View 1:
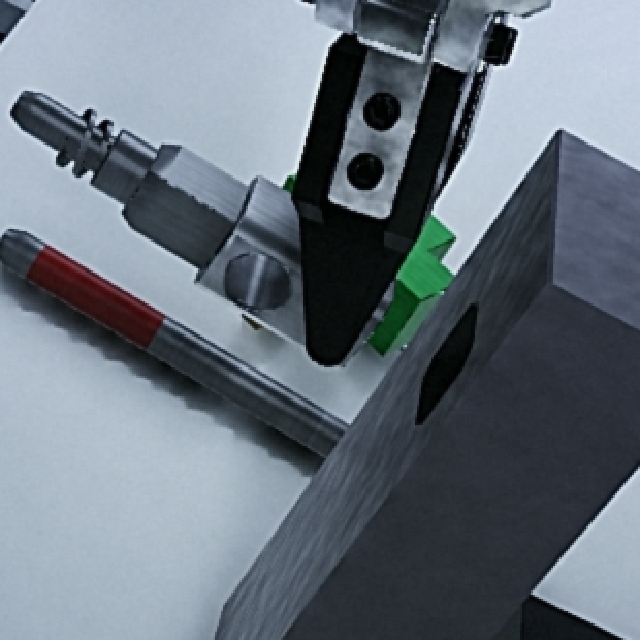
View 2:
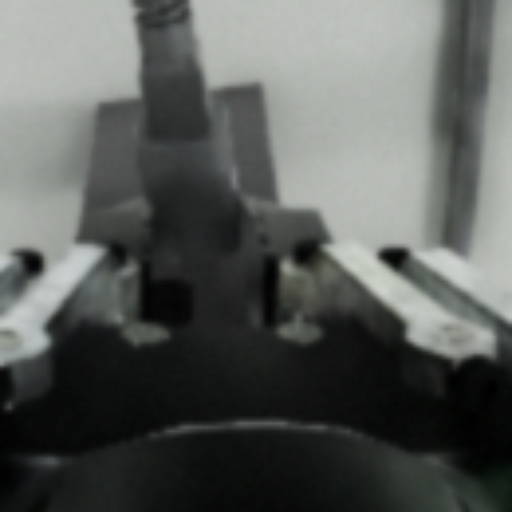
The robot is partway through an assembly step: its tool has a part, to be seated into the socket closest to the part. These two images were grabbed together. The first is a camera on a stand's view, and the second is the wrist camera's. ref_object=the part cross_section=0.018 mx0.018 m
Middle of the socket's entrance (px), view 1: (446, 363)
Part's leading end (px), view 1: (369, 315)
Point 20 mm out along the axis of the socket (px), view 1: (339, 306)
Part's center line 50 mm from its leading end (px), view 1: (118, 163)
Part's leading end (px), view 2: (199, 234)
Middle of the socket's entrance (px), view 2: (148, 306)
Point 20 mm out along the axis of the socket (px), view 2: (134, 230)
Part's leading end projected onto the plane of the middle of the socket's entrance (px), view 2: (205, 281)
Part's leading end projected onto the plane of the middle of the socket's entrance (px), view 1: (433, 349)

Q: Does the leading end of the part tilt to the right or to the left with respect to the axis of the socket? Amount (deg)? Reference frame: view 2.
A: Right, 1 deg

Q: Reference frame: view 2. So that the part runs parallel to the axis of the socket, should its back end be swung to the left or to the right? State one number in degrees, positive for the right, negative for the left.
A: +1

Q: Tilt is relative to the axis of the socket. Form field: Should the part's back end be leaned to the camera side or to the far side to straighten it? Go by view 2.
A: The back end should be leaned 4° to the far side.

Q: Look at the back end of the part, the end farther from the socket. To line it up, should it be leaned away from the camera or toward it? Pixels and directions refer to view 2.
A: Away

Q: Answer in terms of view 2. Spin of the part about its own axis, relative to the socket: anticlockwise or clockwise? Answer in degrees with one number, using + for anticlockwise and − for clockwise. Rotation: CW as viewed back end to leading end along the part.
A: -1

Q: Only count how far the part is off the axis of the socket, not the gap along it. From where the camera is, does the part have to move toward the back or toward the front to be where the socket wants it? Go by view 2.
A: front

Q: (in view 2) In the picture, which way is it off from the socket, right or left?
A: right

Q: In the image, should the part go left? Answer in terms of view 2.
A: Yes

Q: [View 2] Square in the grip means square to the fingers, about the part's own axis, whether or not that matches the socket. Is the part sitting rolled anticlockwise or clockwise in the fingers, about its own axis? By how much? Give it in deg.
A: Clockwise, 1 deg

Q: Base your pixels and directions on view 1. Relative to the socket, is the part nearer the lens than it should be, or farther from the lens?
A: Farther

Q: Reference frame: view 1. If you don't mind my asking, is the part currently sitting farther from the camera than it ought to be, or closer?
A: farther
